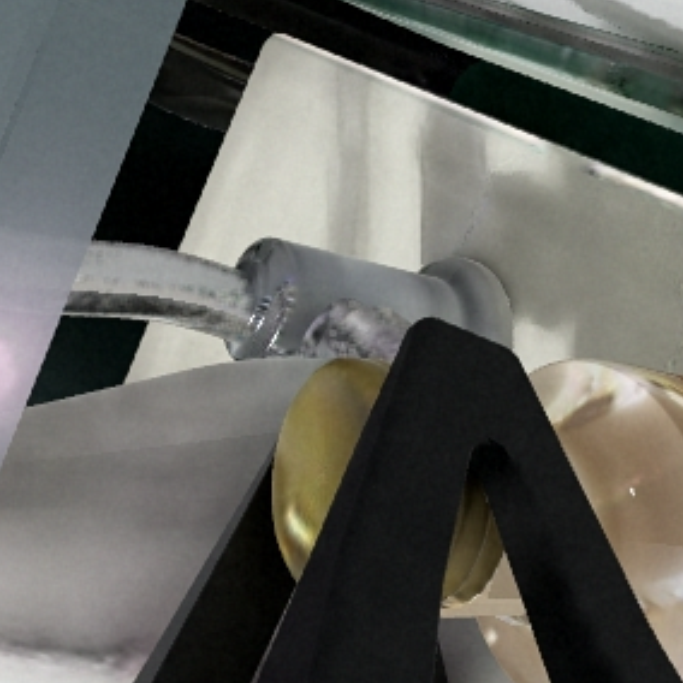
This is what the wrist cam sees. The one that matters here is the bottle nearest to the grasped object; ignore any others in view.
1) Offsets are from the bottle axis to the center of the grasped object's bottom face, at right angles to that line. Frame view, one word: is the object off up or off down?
up
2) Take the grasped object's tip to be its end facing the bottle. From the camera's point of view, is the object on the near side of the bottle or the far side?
The near side.
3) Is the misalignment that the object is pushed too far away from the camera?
No
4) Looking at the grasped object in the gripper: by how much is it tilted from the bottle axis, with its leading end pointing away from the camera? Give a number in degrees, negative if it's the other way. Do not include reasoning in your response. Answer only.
-5
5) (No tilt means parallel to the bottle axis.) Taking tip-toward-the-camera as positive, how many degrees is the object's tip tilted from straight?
5 degrees
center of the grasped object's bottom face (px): [443, 484]
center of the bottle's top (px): [447, 521]
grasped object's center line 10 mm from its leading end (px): [378, 478]
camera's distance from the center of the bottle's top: 14.2 cm
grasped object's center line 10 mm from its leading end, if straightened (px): [382, 478]
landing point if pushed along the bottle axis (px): [475, 486]
